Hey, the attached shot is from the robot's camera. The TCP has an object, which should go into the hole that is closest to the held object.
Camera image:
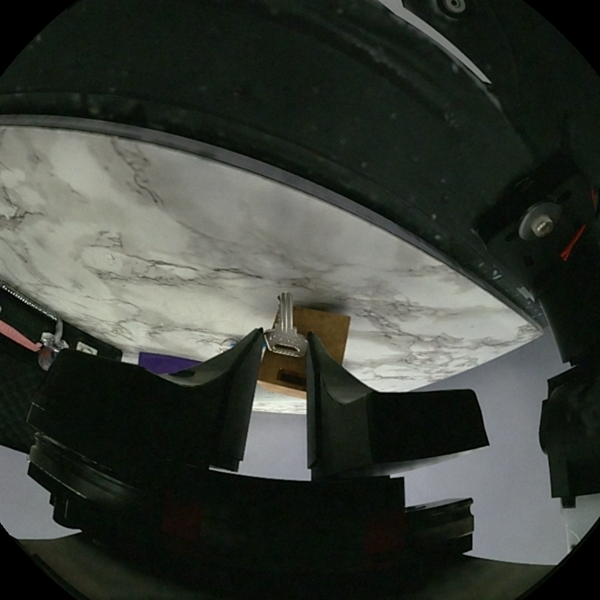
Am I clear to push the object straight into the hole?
Not yet. Tilt the object's tail end 10 deg to the left and 11 deg toward the viewer, pivoting on its leading end. Roll it 2 deg clockwise, as seen from its tail end. Shift the object 3.7 mm to the right and 16.9 mm toward the viewer. Then slide it straight in.

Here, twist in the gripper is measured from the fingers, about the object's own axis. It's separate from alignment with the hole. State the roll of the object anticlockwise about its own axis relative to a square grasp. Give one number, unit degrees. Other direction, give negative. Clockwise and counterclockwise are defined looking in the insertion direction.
-9
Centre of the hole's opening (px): (301, 379)
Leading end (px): (286, 353)
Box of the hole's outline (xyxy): [275, 367, 327, 390]
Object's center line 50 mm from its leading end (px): (285, 293)
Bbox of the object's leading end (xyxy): [269, 348, 303, 358]

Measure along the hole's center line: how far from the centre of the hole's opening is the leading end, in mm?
Can't tell exactly when looking along the axis: about 0 to 15 mm. A side view would settle it.
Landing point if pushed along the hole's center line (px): (287, 357)
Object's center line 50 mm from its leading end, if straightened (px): (272, 314)
